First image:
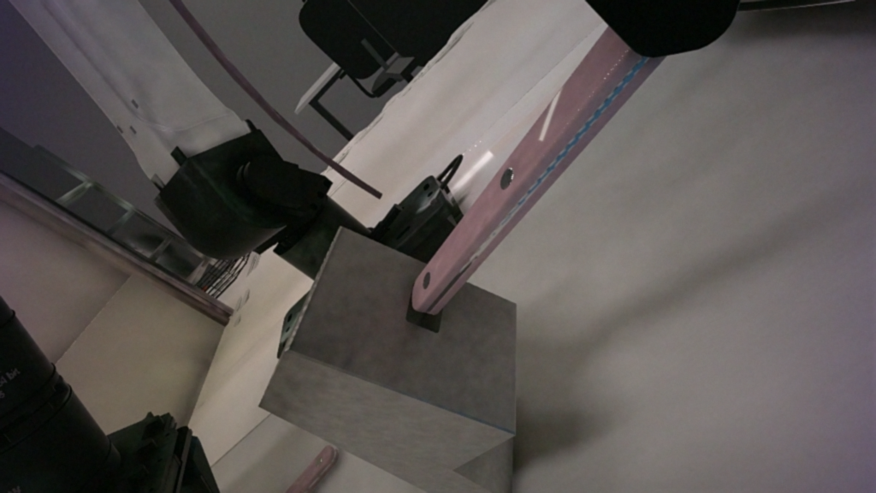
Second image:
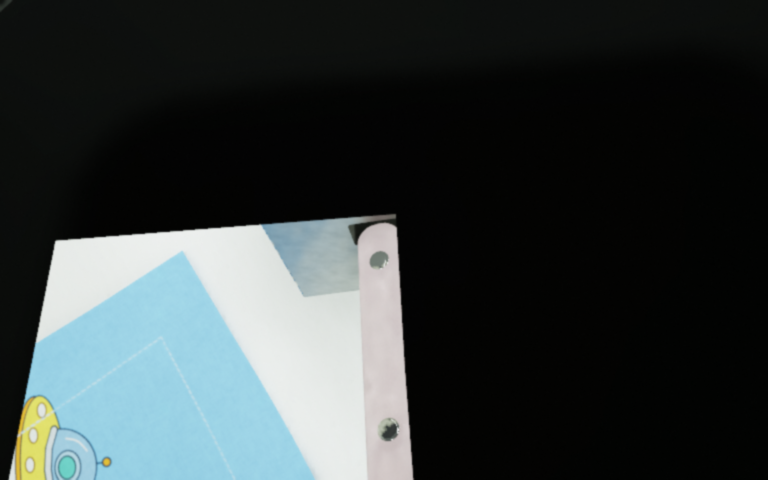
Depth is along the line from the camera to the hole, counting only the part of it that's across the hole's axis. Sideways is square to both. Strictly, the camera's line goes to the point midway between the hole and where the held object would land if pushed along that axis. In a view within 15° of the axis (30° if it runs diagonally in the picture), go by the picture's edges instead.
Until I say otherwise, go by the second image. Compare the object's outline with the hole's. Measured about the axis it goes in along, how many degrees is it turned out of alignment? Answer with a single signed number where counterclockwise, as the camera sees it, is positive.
+11.6 degrees

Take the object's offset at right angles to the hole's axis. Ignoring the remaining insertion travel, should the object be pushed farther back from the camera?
Yes.

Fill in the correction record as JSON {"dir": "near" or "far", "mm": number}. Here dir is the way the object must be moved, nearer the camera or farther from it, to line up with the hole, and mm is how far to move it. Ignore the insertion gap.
{"dir": "far", "mm": 2}
